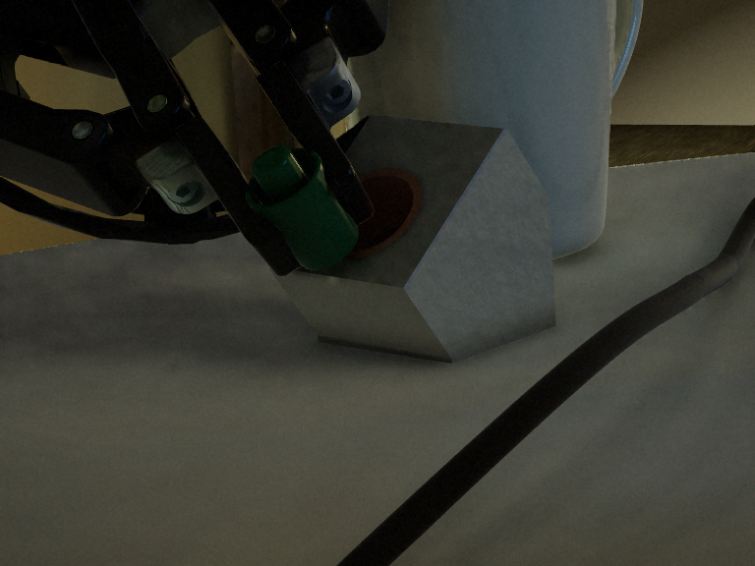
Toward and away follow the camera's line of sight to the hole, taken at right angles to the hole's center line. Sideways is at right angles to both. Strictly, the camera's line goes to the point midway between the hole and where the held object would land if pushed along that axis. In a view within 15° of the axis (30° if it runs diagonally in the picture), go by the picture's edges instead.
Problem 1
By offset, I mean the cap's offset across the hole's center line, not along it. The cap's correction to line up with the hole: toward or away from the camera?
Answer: Away
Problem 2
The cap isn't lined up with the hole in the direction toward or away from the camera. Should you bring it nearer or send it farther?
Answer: Farther
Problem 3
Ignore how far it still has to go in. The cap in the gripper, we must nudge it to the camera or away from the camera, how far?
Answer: Away from the camera, 5.5 mm.
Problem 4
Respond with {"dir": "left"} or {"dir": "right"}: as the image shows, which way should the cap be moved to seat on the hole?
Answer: {"dir": "right"}
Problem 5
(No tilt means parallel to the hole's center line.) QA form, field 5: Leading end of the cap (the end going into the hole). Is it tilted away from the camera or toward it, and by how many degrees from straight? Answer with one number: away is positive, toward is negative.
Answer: -4°
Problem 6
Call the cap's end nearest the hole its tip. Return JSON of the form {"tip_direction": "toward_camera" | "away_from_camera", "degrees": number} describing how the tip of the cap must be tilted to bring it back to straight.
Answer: {"tip_direction": "away_from_camera", "degrees": 4}
